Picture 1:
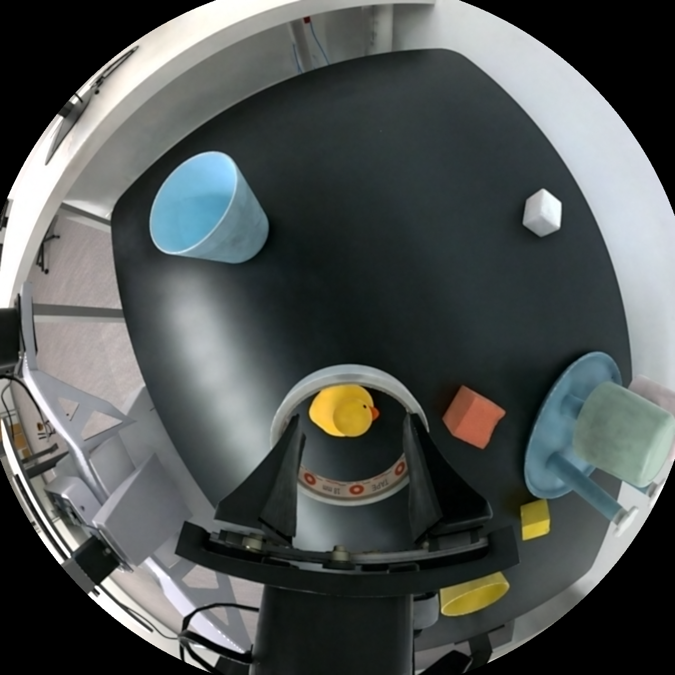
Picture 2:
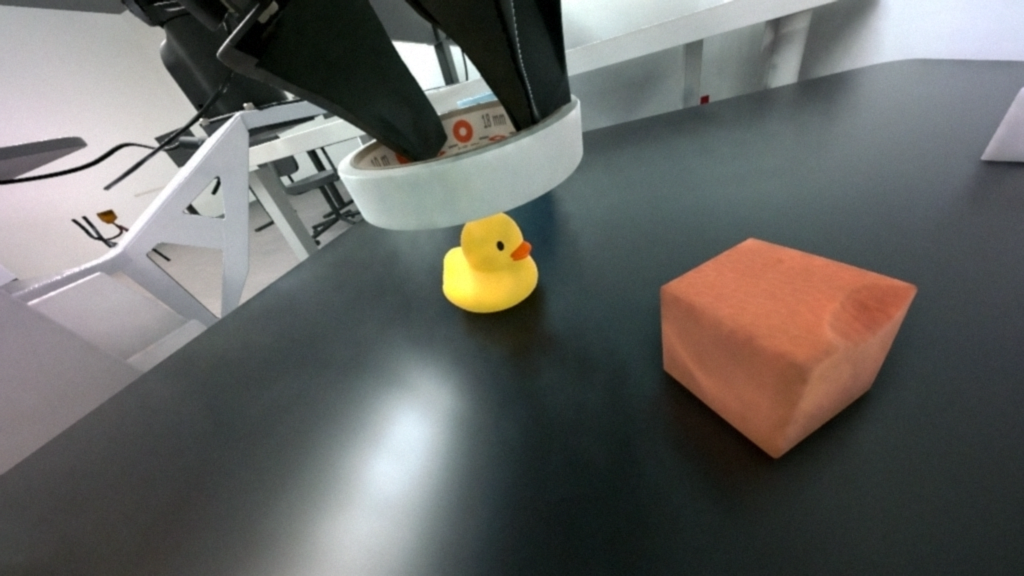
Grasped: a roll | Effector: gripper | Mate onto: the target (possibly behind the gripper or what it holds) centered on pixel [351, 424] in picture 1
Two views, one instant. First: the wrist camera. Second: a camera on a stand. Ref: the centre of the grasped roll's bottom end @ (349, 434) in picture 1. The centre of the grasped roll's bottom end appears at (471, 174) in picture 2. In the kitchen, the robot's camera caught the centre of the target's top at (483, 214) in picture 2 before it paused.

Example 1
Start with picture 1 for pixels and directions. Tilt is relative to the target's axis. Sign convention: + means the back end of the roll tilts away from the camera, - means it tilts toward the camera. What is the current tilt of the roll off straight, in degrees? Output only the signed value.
+2.7
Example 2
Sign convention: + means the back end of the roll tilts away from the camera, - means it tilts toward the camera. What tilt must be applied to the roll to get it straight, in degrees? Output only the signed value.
-2.7
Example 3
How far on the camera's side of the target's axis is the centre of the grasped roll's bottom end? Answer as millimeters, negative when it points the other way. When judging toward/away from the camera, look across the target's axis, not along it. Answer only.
0.6
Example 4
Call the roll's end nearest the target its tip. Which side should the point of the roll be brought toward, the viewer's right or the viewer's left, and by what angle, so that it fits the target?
The viewer's right, 5.4°
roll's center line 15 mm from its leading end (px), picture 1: (350, 447)
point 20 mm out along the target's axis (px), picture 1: (349, 437)
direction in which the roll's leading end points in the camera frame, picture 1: [0.02, -0.12, 0.99]
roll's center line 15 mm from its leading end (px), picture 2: (459, 134)
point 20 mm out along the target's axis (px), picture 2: (468, 168)
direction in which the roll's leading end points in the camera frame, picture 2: [0.21, 0.75, 0.63]
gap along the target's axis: 17.5 mm
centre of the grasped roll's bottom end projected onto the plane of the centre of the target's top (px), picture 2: (484, 214)
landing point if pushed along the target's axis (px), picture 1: (351, 423)
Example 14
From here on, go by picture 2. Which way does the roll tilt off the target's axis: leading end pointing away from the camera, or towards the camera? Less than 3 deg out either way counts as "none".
away
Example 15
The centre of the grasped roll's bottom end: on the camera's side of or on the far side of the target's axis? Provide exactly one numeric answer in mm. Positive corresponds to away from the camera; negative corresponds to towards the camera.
0.4
